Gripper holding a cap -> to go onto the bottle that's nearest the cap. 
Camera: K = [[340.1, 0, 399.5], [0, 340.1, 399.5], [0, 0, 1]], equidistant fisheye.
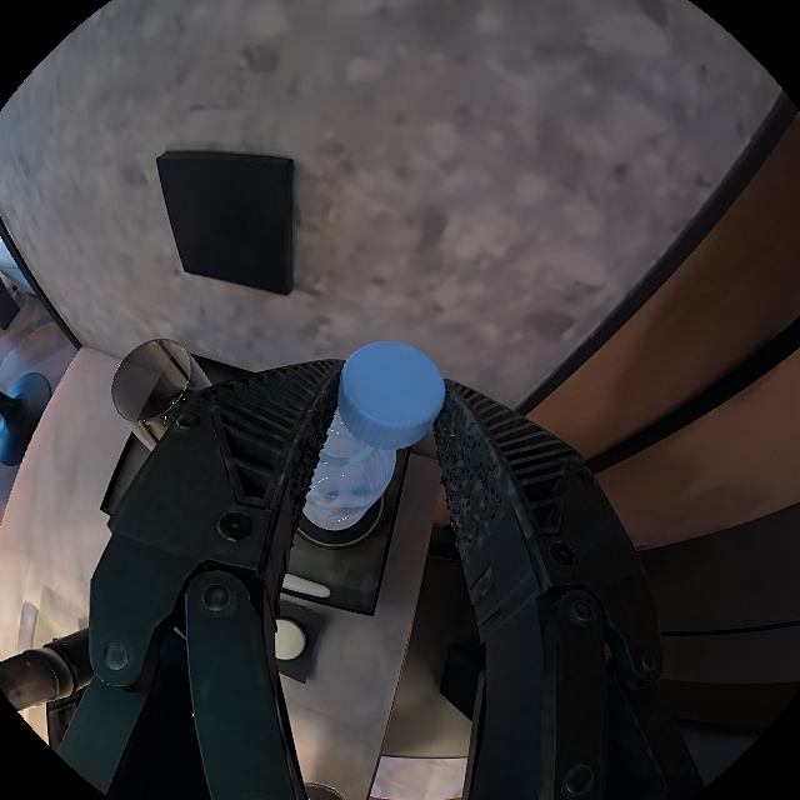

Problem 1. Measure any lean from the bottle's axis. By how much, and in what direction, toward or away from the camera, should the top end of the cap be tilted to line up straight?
5° toward the camera
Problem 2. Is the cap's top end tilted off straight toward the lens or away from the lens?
Away from the lens, 5 degrees.
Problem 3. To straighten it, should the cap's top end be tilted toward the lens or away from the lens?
Toward the lens, 5 degrees.
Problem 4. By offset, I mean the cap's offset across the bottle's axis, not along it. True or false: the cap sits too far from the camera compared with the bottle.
False
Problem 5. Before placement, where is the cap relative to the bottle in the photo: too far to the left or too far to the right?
It's too far to the right.
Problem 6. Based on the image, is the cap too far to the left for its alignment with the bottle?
No
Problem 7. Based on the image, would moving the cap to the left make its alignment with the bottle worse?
No
